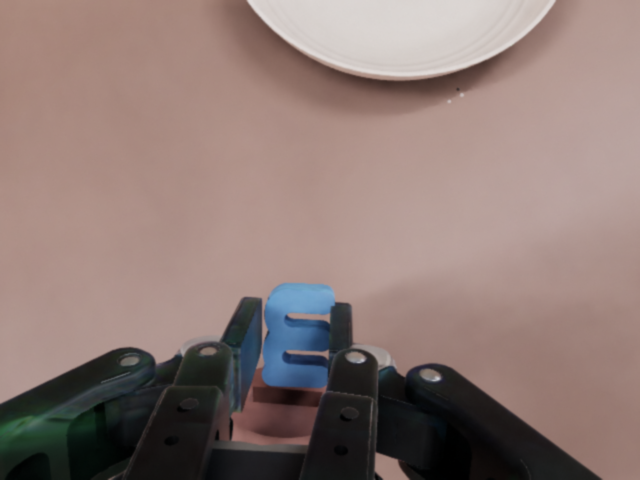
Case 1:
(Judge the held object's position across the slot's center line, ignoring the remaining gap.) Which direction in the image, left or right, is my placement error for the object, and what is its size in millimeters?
Right, 3.0 mm
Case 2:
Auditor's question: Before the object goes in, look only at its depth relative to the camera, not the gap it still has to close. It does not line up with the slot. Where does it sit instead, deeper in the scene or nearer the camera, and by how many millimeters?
Deeper in the scene, 1.5 mm
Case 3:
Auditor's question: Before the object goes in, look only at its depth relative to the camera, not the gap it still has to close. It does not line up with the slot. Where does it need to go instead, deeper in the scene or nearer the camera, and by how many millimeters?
Nearer the camera, 1.5 mm
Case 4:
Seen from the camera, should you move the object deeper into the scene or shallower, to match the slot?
Shallower
